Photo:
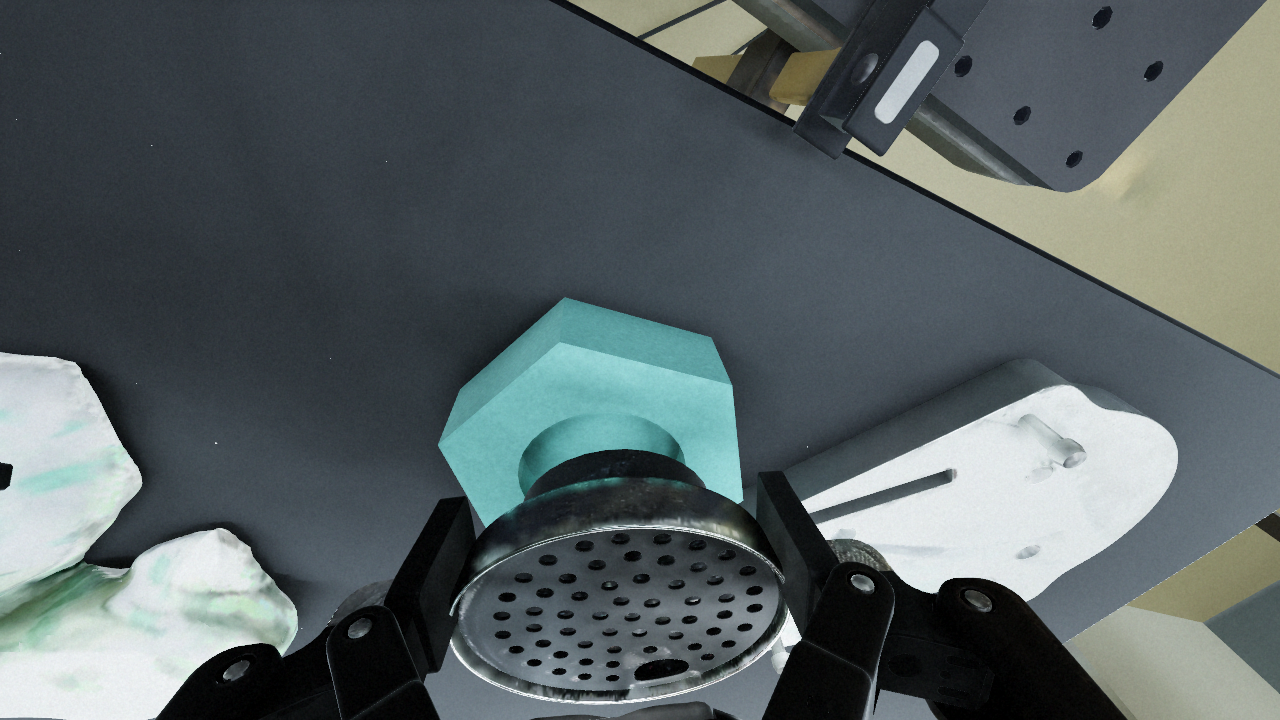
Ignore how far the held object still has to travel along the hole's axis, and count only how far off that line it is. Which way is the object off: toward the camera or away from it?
Toward the camera, 14.6 mm.

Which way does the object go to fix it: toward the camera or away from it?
Away from the camera, 14.6 mm.

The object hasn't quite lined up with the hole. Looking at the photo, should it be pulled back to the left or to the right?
It should be pulled back to the left.
